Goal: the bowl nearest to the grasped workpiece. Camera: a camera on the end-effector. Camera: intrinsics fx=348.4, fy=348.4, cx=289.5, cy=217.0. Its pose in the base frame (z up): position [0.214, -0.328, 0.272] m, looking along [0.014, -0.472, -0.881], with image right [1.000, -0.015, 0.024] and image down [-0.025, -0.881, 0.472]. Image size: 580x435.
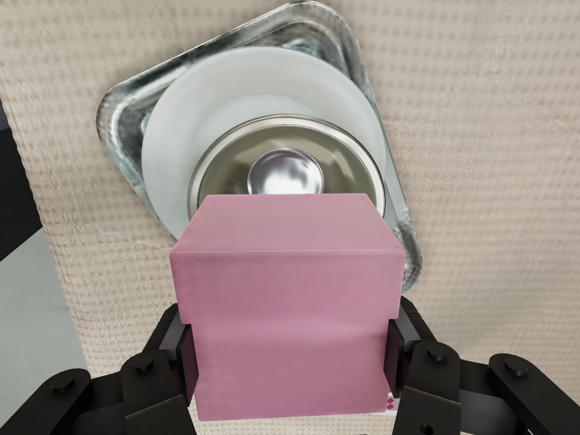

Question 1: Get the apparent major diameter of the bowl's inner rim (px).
181 px
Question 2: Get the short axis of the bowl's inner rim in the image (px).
160 px
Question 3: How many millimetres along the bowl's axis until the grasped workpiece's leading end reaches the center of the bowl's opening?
74.0 mm
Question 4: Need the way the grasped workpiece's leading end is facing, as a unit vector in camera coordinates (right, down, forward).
[-0.02, -0.38, 0.92]
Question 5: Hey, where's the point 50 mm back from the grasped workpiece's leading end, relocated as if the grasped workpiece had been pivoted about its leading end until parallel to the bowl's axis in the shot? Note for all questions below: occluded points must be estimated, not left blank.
(292, 343)
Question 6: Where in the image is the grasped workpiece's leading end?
(288, 261)
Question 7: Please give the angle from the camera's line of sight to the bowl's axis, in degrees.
27.8°
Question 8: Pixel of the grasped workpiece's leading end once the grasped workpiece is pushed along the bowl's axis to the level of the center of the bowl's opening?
(286, 197)
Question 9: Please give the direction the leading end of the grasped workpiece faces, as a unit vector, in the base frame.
[0.01, -0.10, -0.99]
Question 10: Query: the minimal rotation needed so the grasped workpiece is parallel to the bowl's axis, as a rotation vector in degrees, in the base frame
[6, 0, 0]
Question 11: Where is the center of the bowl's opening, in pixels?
(286, 215)
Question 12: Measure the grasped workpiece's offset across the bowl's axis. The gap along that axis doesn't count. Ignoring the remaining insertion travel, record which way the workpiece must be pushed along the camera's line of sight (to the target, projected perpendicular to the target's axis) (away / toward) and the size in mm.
Away, 13.5 mm
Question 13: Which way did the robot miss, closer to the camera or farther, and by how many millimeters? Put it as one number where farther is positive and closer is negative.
-13.5 mm
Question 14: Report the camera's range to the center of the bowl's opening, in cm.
24.1 cm
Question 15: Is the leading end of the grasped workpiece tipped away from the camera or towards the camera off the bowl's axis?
away
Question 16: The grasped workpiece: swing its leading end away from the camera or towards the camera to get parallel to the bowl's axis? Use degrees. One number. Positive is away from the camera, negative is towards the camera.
-5.8
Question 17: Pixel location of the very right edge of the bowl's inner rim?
(376, 212)
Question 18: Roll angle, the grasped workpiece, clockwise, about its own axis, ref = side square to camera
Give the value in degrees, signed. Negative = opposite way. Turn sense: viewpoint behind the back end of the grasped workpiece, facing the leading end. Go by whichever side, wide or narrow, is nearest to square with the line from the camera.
-0.3
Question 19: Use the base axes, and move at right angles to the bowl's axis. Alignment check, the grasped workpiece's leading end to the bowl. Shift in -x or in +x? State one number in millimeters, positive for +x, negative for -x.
0.0
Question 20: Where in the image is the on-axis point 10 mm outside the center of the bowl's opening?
(287, 222)
